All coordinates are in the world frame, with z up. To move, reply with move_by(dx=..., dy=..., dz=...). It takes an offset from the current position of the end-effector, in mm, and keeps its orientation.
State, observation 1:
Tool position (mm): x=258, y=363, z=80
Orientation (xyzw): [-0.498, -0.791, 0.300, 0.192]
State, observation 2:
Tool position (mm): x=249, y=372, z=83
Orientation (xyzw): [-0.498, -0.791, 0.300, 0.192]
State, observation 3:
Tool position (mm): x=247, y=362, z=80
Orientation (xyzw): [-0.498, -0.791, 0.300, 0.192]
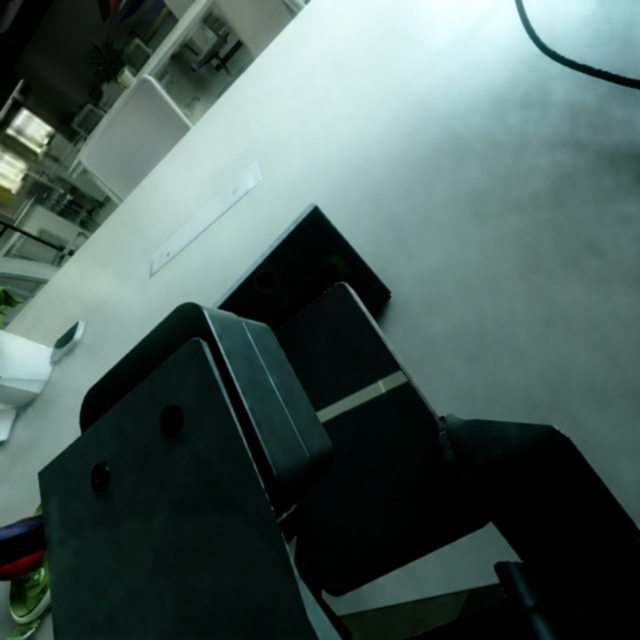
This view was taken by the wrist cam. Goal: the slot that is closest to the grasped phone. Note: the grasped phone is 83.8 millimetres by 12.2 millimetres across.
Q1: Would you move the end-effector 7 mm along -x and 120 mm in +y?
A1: move_by(dx=-7, dy=120, dz=0)
